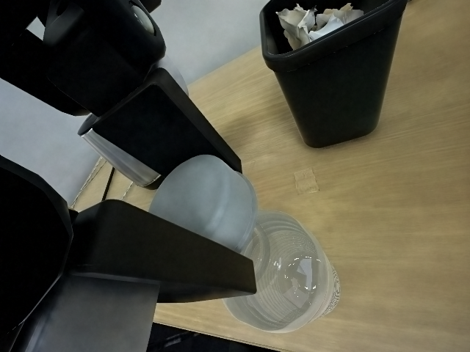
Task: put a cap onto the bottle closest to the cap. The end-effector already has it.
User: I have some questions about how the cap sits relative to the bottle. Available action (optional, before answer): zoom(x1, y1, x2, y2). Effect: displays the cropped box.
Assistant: zoom(160, 142, 370, 352)
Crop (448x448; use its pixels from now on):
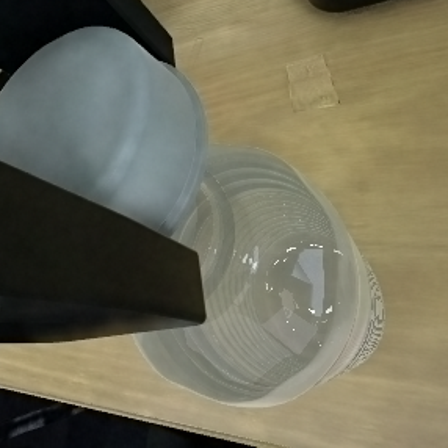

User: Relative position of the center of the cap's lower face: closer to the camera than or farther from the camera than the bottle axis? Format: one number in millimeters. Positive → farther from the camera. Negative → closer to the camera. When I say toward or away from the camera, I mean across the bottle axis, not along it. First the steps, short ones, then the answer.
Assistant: Leading end at [112, 156], bottle at [154, 226]
Gap along the axis ≈ 31.0 mm
Pushed straight on, it lands at [202, 210]
Its miss has a component of 38.4 px closer to the camera
Scale that way ≈ 4.51 px/mm
Offset = 38.4 / 4.51 = 8.5 mm
Answer: -8.5

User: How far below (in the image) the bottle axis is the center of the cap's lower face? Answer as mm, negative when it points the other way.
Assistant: -6.8
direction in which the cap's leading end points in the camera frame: [0.53, 0.49, 0.69]
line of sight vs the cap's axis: 45 degrees
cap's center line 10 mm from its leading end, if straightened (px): [63, 126]
